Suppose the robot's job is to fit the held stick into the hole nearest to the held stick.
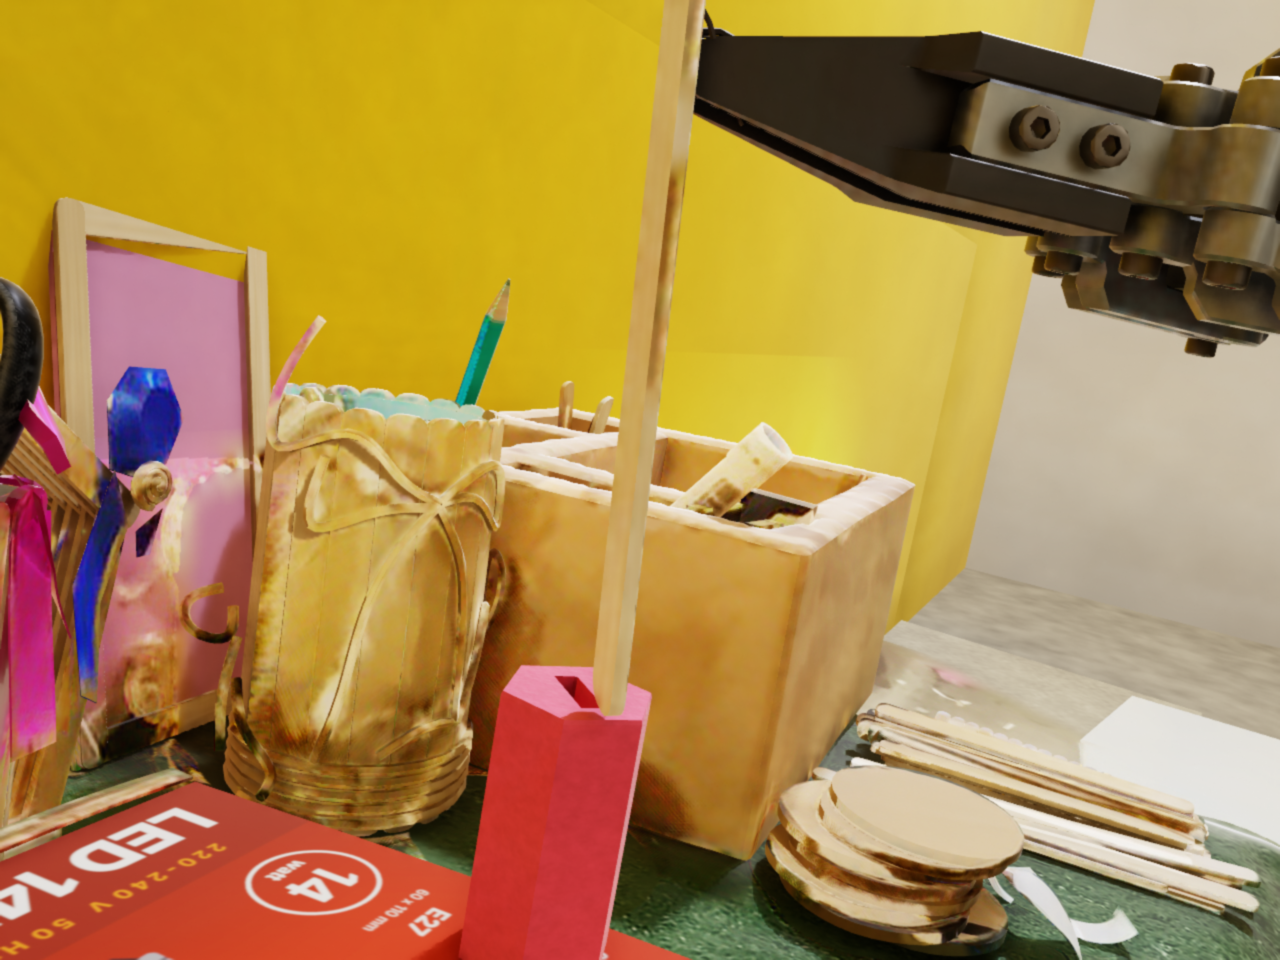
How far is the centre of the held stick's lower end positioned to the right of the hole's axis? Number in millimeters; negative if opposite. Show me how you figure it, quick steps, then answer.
Lower end at (606, 708), hole at (579, 691)
Gap along the axis ≈ 1.8 mm
Pushed straight in, it lands at (604, 720)
Its miss has a component of 30.0 px right
Scale that way ≈ 7.36 px/mm
Offset = 30.0 / 7.36 = 4.1 mm
Final answer: +4.1
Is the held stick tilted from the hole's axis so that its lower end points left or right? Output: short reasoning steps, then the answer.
Lower end at (606, 708)
50 mm back along its center line: (648, 331)
If it were straight, that would be at (673, 331)
The difference has a component of 25.2 px left
At about 8.14 px/mm, that's 25.2 / 8.14 = 3.1 mm
Its top leans asin(3.1 / 50) = 4° that way, so its lower end points right
Final answer: Right
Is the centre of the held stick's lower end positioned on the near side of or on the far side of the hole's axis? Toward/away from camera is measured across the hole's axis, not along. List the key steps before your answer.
Lower end at (606, 708), hole at (579, 691)
Gap along the axis ≈ 1.8 mm
Pushed straight in, it lands at (604, 720)
Its miss has a component of 24.2 px to the near side
Scale that way ≈ 2.69 px/mm
Offset = 24.2 / 2.69 = 9.0 mm
Final answer: Near side
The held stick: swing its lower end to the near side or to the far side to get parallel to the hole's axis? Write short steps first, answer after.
If it were straight, the held stick would be seen about 69° from end-on
It's seen about 64° from end-on
Its top leans 69 - 64 = 5° to the near side, so its lower end points to the far side
Final answer: Near side
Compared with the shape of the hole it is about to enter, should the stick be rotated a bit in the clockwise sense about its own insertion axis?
No
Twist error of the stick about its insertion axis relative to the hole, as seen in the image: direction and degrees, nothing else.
clockwise 7°
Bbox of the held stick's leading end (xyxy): [591, 693, 622, 723]
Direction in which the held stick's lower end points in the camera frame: [-0.11, 0.96, 0.25]
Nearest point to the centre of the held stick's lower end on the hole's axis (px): (581, 679)
